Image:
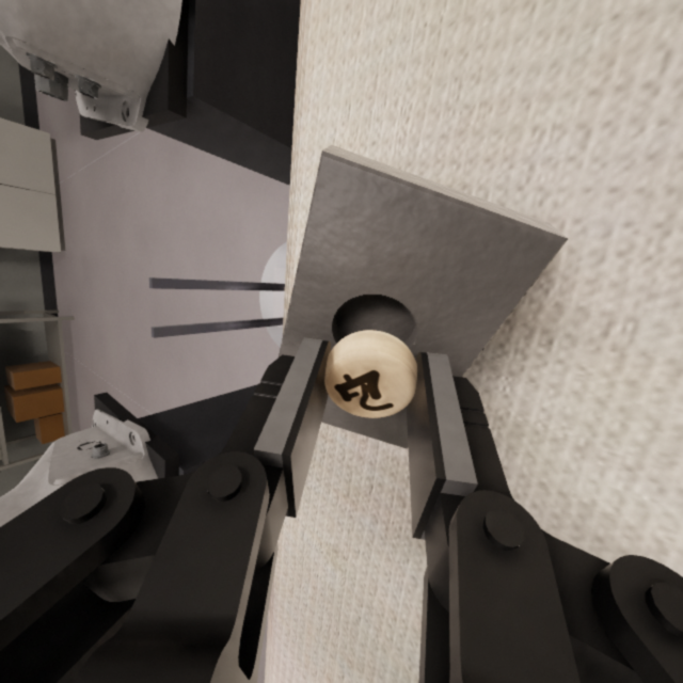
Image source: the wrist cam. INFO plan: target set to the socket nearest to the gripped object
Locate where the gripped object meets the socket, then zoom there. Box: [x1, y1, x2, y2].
[310, 250, 480, 420]
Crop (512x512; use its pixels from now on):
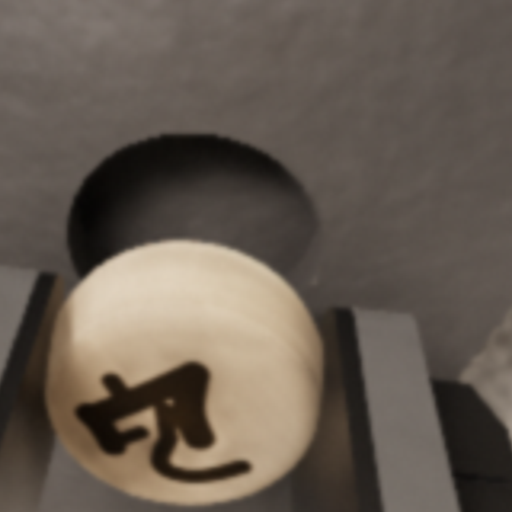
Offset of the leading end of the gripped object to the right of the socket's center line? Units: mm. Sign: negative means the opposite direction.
0.6
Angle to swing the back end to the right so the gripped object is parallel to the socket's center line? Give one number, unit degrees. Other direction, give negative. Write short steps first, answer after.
Leading end at (186, 337)
10 mm back along its center line: (179, 410)
If it were straight, that would be at (177, 412)
The difference has a component of 2.4 px to the right
At about 11.54 px/mm, that's 2.4 / 11.54 = 0.2 mm
Its back end leans asin(0.2 / 10) = 1° that way, so its leading end points to the left
Answer: -1
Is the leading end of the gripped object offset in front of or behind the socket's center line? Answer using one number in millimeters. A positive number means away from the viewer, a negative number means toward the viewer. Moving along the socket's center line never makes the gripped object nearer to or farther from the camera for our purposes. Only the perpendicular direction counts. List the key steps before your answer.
Leading end at (186, 337), socket at (191, 245)
Gap along the axis ≈ 11.5 mm
Pushed straight in, it lands at (195, 266)
Its miss has a component of 20.0 px away from the viewer
Scale that way ≈ 7.76 px/mm
Offset = 20.0 / 7.76 = 2.6 mm
Answer: 2.6
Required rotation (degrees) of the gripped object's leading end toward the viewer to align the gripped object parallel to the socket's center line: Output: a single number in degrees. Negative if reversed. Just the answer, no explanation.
1
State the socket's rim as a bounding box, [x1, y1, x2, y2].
[67, 133, 321, 341]
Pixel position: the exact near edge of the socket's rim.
(205, 134)
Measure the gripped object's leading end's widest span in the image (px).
250
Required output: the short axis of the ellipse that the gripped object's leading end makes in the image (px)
192
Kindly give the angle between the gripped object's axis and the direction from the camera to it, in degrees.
40
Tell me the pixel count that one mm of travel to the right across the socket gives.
9.7
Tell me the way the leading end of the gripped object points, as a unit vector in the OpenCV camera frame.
[0.13, -0.58, 0.80]
